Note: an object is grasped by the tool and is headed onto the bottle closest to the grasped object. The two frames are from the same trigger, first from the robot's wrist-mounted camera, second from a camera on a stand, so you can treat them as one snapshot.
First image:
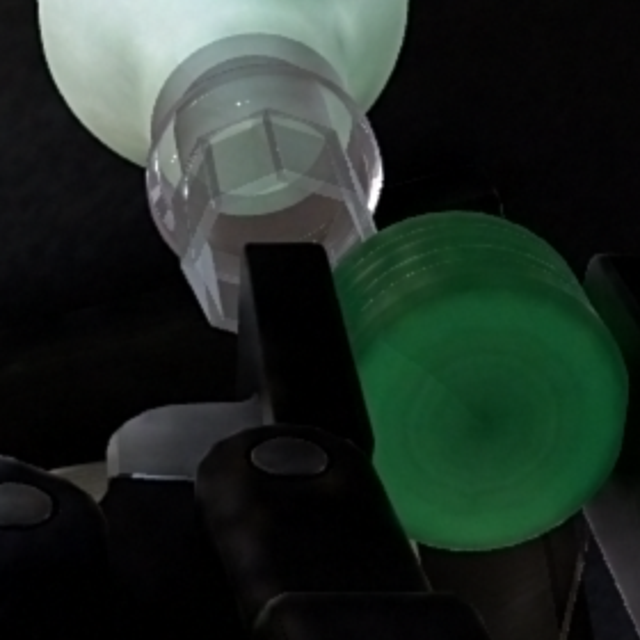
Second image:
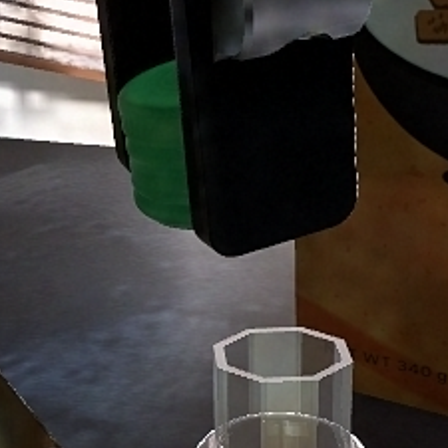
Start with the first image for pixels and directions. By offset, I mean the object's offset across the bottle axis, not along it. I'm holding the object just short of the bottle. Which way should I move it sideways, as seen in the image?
Left.
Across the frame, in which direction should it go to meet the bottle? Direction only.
left
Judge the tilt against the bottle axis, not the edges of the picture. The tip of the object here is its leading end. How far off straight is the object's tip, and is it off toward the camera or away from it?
10°, away from the camera
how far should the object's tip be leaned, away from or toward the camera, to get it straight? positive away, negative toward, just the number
-10°
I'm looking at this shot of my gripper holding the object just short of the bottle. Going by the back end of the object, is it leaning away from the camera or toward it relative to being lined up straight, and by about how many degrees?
Toward the camera, 10°
